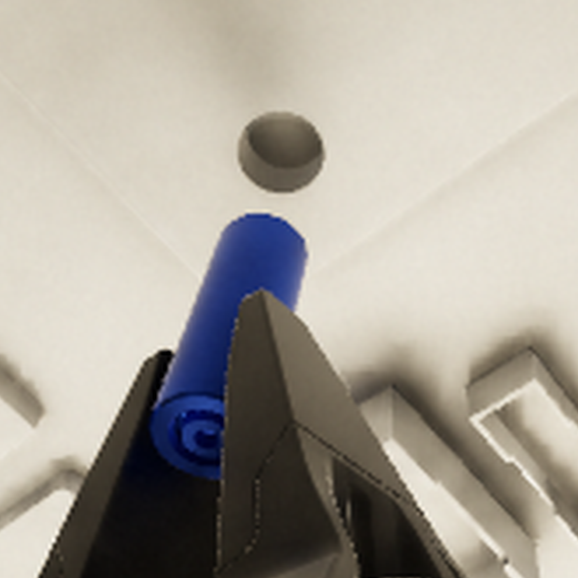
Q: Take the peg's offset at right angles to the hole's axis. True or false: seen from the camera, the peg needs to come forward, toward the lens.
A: True
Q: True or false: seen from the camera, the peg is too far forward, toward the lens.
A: False
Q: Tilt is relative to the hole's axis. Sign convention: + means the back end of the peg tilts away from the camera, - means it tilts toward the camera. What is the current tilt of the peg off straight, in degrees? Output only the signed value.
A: +6.3
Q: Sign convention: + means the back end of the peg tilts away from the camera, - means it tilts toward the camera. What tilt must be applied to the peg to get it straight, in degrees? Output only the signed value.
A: -6.3
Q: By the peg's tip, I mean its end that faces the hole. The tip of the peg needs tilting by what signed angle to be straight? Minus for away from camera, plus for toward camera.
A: -6.3°
